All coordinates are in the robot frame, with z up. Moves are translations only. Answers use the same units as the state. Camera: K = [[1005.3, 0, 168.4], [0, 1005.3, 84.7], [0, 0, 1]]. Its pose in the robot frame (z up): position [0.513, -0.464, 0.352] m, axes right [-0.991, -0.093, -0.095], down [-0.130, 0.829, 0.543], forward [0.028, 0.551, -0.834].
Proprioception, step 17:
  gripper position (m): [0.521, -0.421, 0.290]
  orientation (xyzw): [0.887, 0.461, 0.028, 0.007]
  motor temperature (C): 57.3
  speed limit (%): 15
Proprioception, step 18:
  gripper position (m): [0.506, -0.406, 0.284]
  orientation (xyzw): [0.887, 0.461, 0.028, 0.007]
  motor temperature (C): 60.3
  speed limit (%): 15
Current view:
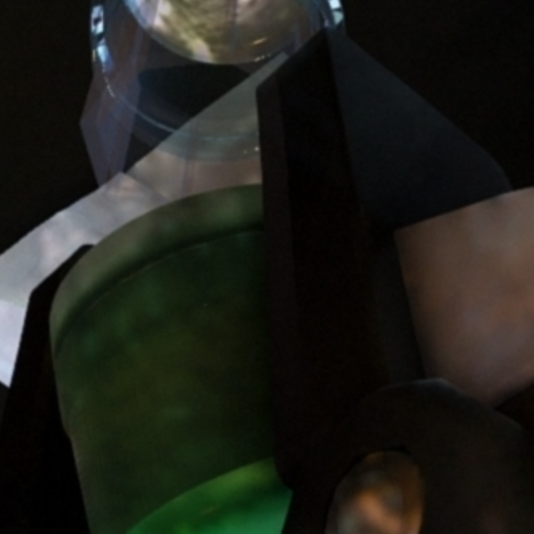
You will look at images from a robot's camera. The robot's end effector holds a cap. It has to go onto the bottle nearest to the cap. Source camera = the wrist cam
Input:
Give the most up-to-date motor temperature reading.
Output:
60.3 C

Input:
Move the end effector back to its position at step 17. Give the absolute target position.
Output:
[0.521, -0.421, 0.290]

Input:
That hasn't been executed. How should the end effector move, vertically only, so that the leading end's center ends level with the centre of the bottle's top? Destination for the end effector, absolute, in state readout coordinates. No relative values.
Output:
[0.506, -0.406, 0.272]

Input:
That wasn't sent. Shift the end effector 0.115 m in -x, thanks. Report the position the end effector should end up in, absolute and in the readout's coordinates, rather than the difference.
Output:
[0.391, -0.406, 0.284]
